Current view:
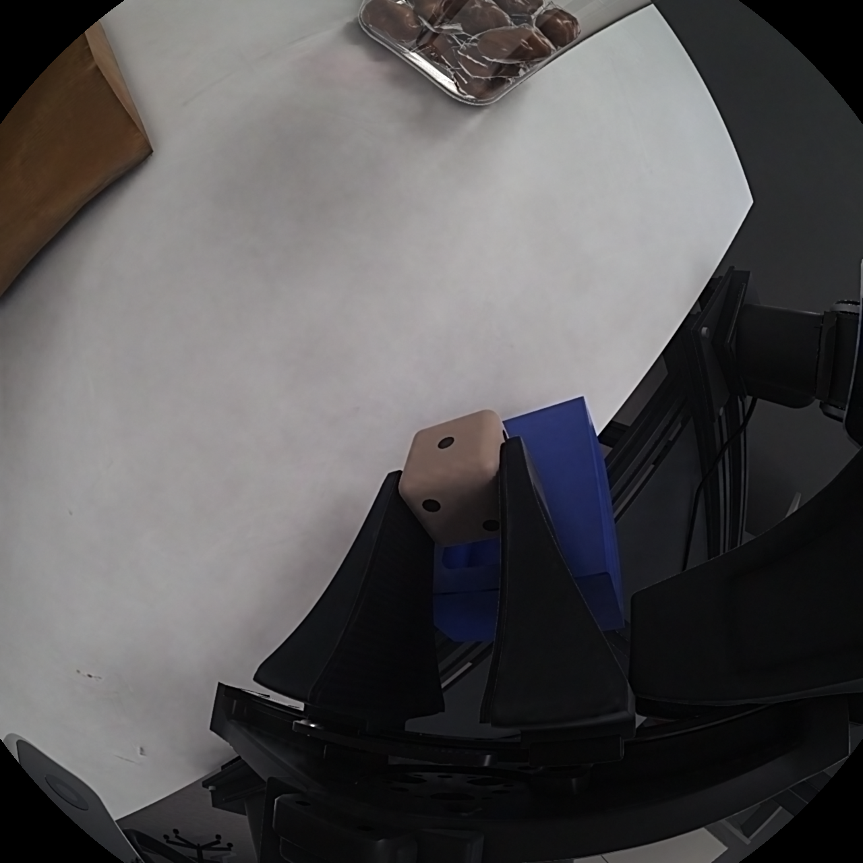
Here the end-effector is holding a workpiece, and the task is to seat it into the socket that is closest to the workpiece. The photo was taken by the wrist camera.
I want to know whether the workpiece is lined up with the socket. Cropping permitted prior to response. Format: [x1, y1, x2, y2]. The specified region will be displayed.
[340, 400, 590, 650]
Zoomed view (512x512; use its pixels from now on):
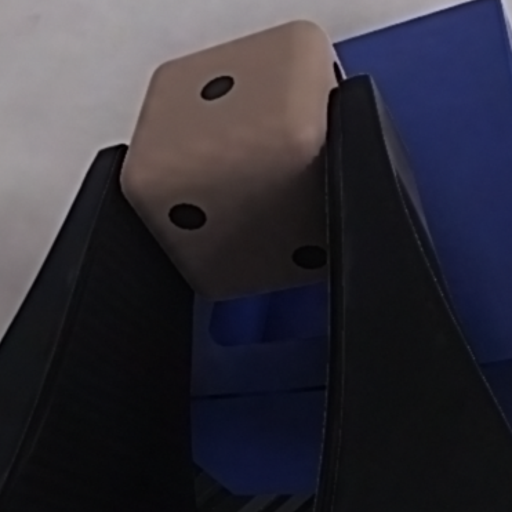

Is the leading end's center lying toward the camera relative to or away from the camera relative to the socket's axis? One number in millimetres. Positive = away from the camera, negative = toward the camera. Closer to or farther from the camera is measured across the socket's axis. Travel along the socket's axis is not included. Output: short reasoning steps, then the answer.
Leading end at (294, 227), socket at (311, 253)
Gap along the axis ≈ 10.0 mm
Pushed straight in, it lands at (318, 264)
Its miss has a component of 12.5 px toward the camera
Scale that way ≈ 4.0 px/mm
Offset = 12.5 / 4.0 = 3.1 mm
Final answer: -3.1

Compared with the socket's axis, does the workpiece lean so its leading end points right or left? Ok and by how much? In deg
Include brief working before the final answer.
Leading end at (294, 227)
30 mm back along its center line: (217, 88)
If it were straight, that would be at (206, 91)
The difference has a component of 11.0 px right
At about 7.15 px/mm, that's 11.0 / 7.15 = 1.5 mm
Its rear end leans asin(1.5 / 30) = 3° that way, so its leading end points left
Final answer: Left, 3 degrees

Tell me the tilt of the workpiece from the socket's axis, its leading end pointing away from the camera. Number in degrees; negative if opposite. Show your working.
If it were straight, the workpiece would be seen about 49° from end-on
It's seen about 47° from end-on
Its rear end leans 49 - 47 = 2° toward the camera, so its leading end points away from the camera
Final answer: 2

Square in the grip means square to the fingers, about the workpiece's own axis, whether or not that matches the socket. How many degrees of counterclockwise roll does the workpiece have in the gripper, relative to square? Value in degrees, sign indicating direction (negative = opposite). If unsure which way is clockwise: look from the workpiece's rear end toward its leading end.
2

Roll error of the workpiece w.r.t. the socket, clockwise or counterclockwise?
Counterclockwise

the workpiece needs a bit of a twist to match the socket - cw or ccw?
cw
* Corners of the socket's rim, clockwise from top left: (240, 199), (409, 160), (404, 323), (202, 349)
